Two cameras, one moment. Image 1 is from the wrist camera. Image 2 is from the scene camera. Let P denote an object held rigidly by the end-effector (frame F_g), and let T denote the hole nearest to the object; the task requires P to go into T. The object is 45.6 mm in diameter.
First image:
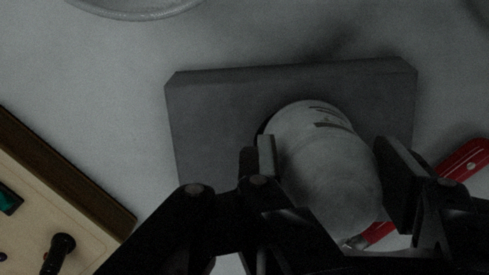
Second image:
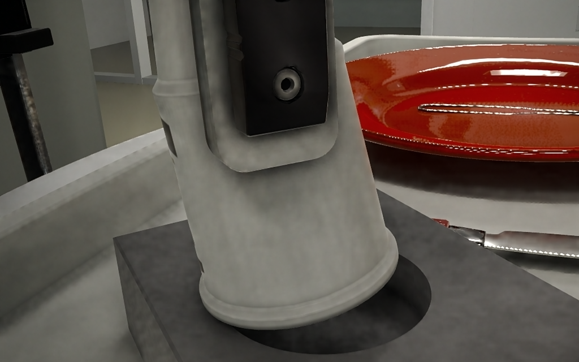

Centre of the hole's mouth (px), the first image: (300, 150)
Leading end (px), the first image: (307, 145)
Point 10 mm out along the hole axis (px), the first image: (302, 159)
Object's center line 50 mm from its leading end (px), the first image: (329, 182)
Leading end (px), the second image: (298, 269)
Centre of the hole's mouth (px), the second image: (323, 287)
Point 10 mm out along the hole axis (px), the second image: (322, 248)
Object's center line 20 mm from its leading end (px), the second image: (278, 190)
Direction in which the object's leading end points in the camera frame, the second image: [0.22, 0.91, 0.35]
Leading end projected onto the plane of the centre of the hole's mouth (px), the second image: (299, 286)
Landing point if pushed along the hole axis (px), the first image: (307, 142)
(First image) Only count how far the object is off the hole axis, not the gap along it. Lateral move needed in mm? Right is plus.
-3.8 mm
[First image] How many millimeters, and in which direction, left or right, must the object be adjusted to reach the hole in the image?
3.8 mm, left
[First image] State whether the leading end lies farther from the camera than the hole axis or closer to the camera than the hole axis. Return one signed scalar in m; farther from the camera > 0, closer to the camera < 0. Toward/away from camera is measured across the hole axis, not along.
-0.0040
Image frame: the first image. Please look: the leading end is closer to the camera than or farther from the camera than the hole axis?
Closer
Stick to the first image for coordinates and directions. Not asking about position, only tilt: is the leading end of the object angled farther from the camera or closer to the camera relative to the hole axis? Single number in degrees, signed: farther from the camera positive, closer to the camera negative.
8.2
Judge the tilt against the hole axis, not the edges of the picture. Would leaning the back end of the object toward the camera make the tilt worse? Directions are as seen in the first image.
Yes
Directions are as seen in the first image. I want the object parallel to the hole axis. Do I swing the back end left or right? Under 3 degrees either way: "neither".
Left
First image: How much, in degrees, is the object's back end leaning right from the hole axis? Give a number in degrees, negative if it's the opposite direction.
6.0
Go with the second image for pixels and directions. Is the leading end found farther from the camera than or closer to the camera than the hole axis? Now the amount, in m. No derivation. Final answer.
Farther, 0.0008 m
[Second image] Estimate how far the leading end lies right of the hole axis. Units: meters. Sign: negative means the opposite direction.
-0.0055
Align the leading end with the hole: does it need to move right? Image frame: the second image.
Yes
